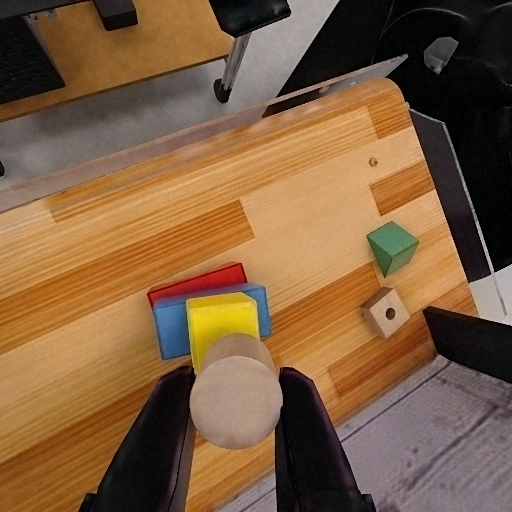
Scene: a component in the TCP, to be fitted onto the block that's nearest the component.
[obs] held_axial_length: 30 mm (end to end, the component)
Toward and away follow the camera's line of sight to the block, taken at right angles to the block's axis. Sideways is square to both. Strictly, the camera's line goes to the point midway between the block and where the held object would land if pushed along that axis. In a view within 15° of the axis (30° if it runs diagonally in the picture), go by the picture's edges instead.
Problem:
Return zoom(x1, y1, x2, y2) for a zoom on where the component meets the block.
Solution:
zoom(160, 290, 340, 470)
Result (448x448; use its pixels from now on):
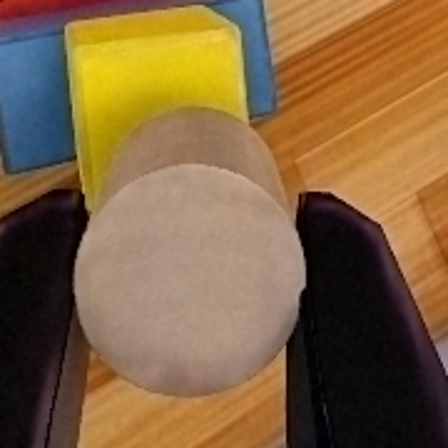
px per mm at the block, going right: 5.9
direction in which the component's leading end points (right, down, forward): [-0.05, 0.02, 1.00]
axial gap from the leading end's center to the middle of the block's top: 10.6 mm
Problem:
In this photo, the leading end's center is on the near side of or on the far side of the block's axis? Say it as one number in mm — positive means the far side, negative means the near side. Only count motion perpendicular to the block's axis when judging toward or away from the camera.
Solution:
9.3
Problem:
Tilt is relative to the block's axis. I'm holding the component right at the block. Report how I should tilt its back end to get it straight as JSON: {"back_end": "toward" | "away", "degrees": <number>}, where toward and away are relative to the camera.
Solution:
{"back_end": "away", "degrees": 8}
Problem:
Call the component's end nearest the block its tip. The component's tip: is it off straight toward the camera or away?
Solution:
Away, by 8°.
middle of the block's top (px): [166, 118]
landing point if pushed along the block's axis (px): [180, 169]
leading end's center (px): [193, 192]
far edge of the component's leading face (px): [234, 268]
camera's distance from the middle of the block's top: 13.3 cm
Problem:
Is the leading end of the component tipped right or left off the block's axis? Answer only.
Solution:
right
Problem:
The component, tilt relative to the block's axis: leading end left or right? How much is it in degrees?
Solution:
right, 10°
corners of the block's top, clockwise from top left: [70, 49], [241, 25], [255, 182], [86, 216]
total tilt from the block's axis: 13°
